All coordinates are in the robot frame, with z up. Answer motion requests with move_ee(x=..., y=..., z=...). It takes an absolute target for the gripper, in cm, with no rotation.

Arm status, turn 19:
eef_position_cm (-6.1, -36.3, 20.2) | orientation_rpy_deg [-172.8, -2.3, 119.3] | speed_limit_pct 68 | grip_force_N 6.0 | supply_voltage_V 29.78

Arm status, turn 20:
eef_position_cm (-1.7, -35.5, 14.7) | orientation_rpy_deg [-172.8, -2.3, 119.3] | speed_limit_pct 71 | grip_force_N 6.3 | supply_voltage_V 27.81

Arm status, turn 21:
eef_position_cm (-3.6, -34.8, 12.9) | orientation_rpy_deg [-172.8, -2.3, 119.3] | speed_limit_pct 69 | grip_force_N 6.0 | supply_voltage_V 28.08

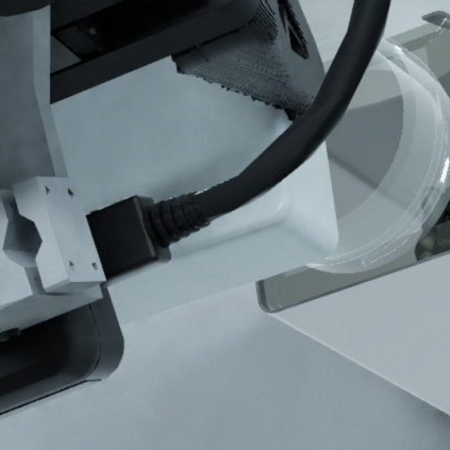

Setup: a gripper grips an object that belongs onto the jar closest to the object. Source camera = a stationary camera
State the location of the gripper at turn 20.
(-1.7, -35.5, 14.7)
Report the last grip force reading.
6.0 N
